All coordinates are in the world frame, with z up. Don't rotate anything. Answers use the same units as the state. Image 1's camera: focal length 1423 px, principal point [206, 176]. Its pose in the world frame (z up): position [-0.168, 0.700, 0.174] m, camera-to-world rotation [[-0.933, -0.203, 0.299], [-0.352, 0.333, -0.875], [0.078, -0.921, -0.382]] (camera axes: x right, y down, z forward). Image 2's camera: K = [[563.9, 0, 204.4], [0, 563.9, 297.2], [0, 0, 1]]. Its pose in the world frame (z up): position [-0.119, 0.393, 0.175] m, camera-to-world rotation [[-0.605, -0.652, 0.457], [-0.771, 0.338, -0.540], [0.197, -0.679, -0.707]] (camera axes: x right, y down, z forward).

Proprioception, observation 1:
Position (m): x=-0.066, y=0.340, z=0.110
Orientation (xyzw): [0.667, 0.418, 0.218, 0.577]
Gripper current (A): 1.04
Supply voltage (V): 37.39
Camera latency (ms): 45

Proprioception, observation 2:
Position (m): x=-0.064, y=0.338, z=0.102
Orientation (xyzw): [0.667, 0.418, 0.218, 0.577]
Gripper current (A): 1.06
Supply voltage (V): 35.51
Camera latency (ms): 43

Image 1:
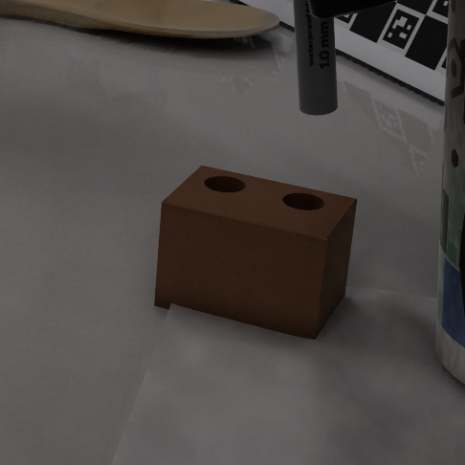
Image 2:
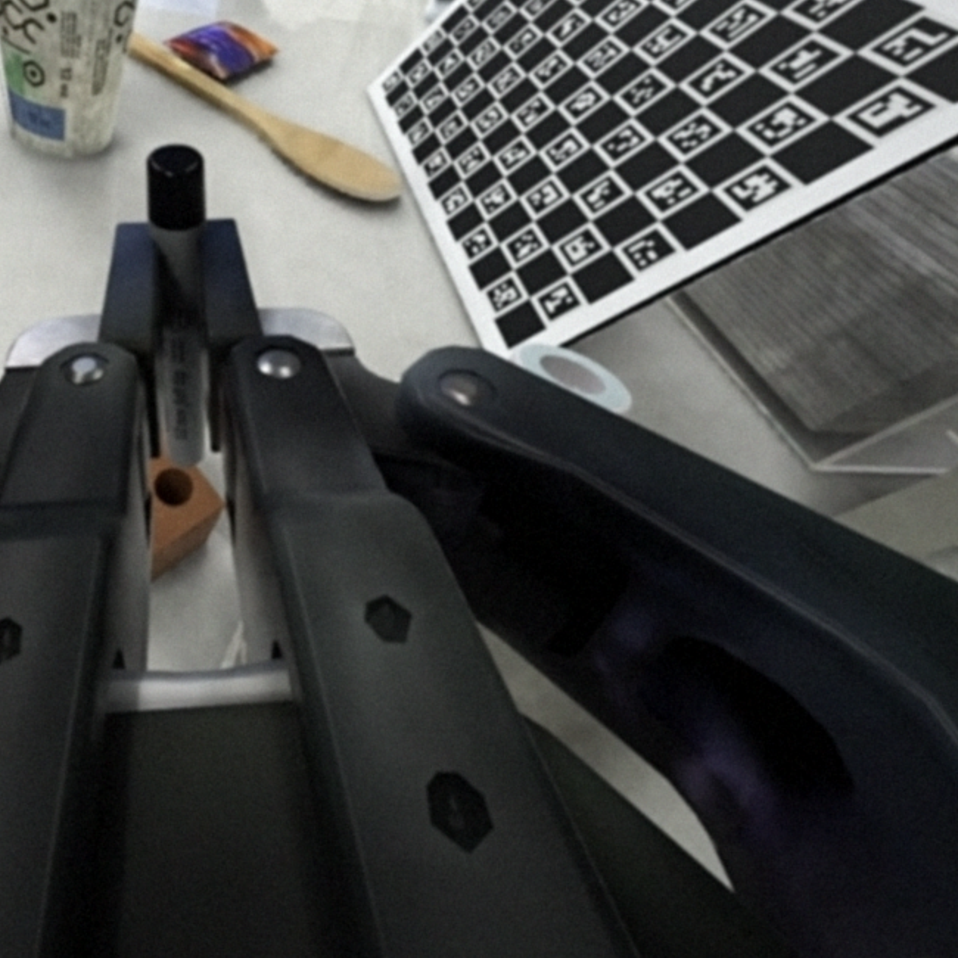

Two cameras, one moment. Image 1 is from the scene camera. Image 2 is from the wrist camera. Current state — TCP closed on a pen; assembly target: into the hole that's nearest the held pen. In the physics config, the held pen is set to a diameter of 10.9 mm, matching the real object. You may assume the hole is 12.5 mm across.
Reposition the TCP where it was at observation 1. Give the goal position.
x=-0.066, y=0.340, z=0.110
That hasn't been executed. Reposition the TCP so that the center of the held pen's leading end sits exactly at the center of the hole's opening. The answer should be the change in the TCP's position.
x=0.002, y=-0.004, z=-0.031
